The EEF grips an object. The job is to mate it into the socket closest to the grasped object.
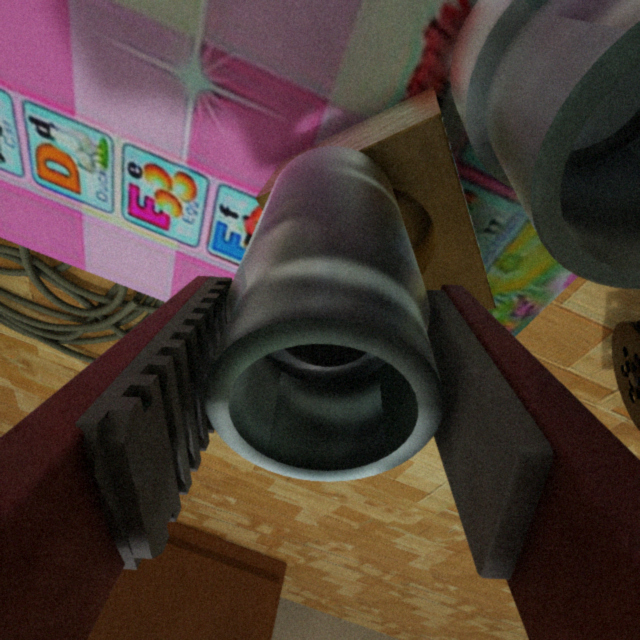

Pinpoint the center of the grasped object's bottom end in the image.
(331, 212)
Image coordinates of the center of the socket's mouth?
(373, 244)
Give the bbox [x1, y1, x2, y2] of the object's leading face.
[269, 146, 394, 267]
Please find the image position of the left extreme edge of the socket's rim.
(314, 232)
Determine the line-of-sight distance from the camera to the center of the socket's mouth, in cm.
12.3 cm
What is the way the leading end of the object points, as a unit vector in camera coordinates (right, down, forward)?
[0.04, -0.59, 0.80]
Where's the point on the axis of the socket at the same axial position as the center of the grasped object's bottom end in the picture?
(372, 250)
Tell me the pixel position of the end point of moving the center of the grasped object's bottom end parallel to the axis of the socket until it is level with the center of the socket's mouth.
(333, 208)
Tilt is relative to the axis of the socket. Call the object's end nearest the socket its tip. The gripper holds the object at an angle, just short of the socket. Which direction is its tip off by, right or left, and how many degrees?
Left, 6.6 degrees
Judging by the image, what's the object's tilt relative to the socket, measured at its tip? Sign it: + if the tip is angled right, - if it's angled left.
-6.6°
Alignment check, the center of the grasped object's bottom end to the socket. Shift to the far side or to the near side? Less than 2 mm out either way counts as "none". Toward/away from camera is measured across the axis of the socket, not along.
Far side
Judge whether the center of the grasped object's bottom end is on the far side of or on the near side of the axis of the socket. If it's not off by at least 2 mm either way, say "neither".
Near side
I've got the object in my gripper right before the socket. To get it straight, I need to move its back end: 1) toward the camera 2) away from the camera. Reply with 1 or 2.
2
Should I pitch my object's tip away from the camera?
No.
